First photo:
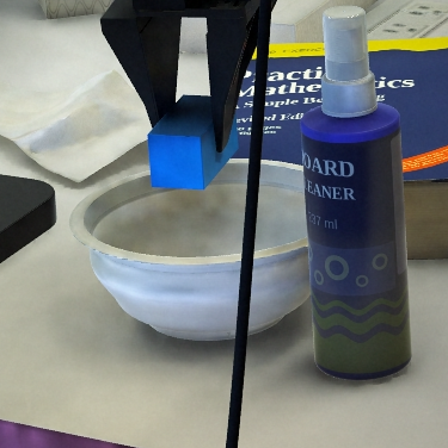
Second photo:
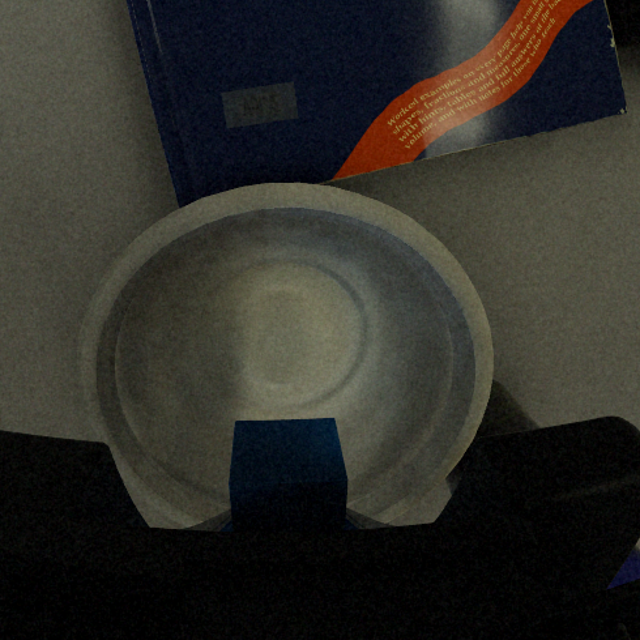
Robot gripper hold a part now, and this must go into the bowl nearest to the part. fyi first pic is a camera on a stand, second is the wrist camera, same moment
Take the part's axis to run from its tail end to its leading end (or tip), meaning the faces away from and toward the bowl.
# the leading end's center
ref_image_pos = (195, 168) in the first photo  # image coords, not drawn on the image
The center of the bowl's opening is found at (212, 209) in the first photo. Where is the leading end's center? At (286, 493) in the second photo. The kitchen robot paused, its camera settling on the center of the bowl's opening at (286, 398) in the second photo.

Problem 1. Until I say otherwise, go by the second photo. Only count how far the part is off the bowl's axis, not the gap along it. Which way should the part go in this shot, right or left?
It should go right.
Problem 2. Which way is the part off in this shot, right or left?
It's off to the left.
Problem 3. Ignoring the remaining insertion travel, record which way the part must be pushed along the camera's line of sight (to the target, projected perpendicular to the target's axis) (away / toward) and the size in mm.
Toward, 19 mm
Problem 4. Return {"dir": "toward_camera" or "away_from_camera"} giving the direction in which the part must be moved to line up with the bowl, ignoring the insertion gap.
{"dir": "toward_camera"}
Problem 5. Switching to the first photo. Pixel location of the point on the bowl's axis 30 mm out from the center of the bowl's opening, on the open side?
(208, 157)
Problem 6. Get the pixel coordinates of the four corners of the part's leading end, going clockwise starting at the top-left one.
(186, 146), (238, 148), (204, 190), (151, 187)
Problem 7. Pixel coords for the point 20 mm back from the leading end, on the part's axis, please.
(192, 132)
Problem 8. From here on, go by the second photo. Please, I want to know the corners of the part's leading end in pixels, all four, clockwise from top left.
(234, 419), (335, 416), (329, 551), (245, 554)
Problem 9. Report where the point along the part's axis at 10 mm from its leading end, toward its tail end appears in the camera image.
(287, 514)
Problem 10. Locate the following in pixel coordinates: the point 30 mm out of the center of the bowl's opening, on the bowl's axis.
(289, 446)
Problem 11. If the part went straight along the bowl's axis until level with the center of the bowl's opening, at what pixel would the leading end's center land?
(283, 441)
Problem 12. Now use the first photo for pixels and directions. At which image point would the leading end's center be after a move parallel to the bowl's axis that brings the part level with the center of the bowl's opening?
(199, 222)
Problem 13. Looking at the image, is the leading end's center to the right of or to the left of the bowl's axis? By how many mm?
7 mm left
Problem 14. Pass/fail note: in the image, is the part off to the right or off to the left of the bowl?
Off to the left
